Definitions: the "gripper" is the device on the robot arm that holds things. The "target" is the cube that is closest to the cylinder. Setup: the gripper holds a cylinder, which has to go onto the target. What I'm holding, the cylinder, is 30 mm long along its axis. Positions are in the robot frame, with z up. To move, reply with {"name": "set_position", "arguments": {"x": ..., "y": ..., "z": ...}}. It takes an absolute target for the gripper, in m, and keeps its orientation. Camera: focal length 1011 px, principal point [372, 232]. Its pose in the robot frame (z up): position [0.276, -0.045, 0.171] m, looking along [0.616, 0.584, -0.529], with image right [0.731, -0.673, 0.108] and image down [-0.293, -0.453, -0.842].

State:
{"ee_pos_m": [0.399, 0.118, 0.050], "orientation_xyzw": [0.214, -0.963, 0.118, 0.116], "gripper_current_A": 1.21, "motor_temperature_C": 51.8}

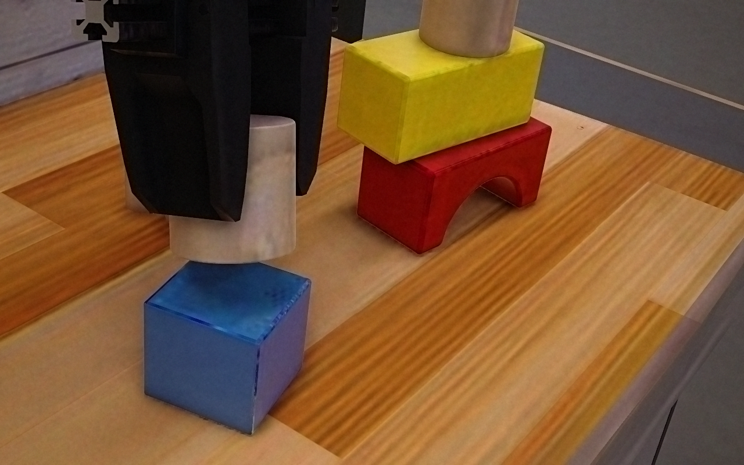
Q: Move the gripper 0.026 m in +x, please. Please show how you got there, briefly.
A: Now at [0.399, 0.118, 0.050]
Move by [0.026, 0.000, 0.000]
x: 0.399 + 0.026 = 0.425
y: 0.118 + 0.000 = 0.118
z: 0.050 + 0.000 = 0.050
Answer: {"name": "set_position", "arguments": {"x": 0.425, "y": 0.118, "z": 0.050}}

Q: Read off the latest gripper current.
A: 1.21 A

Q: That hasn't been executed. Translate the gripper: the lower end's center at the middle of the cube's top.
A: {"name": "set_position", "arguments": {"x": 0.398, "y": 0.117, "z": 0.040}}
